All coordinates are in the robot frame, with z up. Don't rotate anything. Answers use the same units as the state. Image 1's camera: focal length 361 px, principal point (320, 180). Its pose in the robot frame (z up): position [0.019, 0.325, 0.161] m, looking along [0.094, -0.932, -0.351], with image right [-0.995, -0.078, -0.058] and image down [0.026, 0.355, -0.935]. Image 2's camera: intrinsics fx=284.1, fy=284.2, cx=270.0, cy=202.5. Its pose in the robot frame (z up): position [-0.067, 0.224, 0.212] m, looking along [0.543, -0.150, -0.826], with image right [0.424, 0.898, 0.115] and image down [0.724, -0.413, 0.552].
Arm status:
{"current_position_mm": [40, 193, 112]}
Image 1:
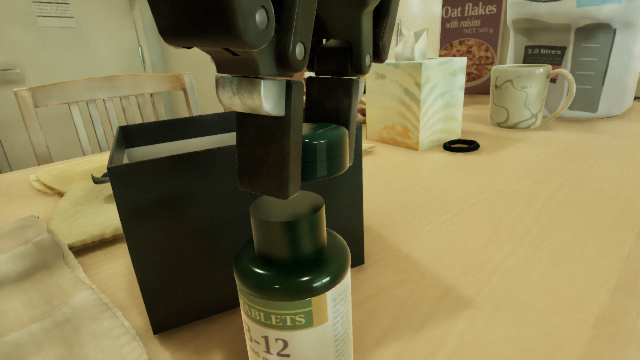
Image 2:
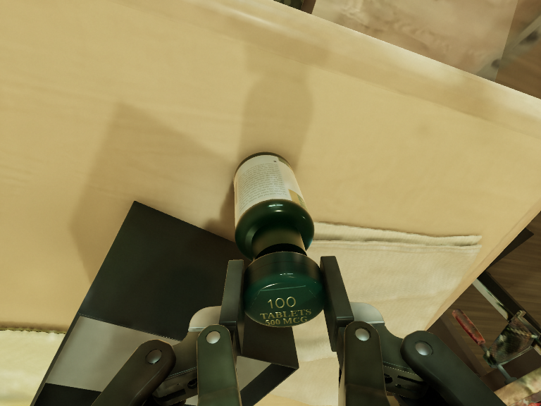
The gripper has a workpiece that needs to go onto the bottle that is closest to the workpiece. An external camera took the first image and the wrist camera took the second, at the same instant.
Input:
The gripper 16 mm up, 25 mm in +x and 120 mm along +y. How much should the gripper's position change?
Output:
[25, 120, 16]

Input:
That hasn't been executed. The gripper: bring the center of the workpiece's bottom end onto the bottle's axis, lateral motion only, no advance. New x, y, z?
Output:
[46, 192, 112]
